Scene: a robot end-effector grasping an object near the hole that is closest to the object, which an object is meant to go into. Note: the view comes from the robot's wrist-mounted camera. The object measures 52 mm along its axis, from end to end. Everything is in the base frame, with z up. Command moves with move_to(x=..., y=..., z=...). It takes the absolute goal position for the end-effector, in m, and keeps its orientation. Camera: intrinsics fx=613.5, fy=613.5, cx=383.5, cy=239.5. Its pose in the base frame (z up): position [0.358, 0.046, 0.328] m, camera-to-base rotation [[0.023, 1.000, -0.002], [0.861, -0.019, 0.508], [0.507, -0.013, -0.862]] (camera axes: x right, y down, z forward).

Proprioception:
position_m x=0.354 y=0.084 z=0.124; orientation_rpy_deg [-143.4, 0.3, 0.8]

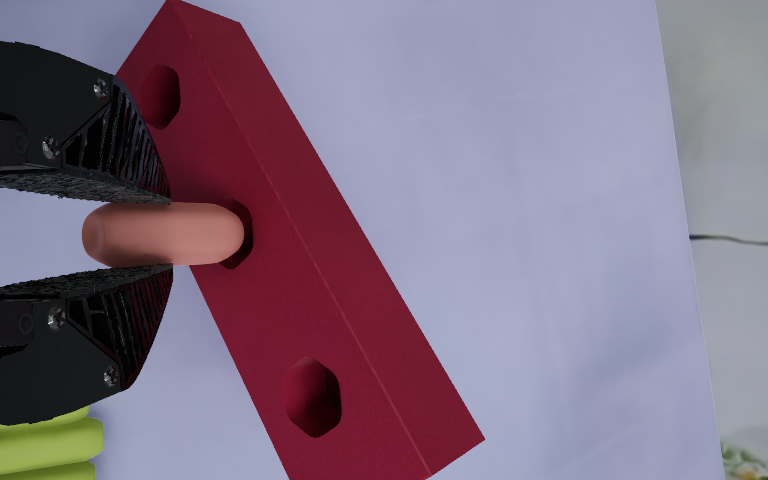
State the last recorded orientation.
[-143.4, 0.3, 0.8]

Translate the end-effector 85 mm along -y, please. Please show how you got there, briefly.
Now at x=0.354 y=0.084 z=0.124
Move by x=0.000 y=-0.085 z=0.000
x: 0.354 + 0.000 = 0.354
y: 0.084 - 0.085 = -0.001
z: 0.124 + 0.000 = 0.124
Answer: move_to(x=0.354, y=-0.001, z=0.124)

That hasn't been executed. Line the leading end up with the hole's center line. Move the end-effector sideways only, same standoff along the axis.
move_to(x=0.354, y=0.082, z=0.121)
